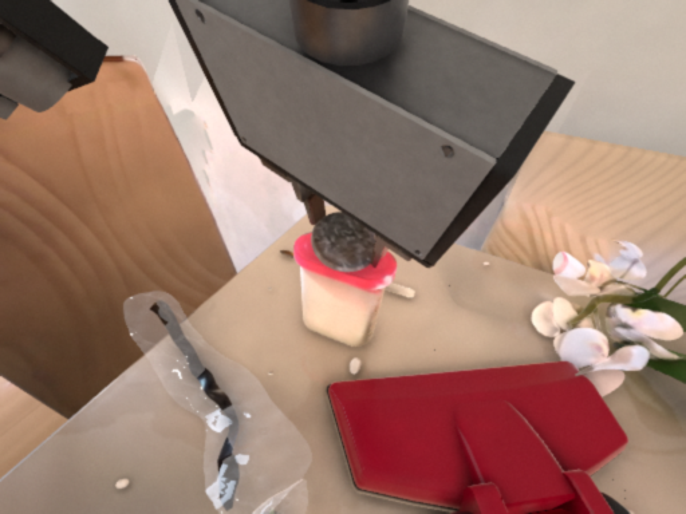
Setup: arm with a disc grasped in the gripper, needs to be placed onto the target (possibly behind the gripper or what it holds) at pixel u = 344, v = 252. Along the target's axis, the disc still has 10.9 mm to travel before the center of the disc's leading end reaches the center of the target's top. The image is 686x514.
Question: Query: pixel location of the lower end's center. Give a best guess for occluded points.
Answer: [345, 243]

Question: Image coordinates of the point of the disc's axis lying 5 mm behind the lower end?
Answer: [346, 239]

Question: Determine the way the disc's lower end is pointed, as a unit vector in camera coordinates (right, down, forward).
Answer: [-0.20, 0.58, 0.79]

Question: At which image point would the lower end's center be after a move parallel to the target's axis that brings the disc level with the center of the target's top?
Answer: [345, 252]

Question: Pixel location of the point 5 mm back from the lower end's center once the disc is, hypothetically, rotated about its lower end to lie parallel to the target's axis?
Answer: [346, 239]

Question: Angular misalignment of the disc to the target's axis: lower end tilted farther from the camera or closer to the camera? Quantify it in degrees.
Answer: farther, 12 deg

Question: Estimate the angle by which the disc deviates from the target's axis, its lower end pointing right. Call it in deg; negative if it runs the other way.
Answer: -9

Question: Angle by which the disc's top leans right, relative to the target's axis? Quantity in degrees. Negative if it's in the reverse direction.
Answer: 9
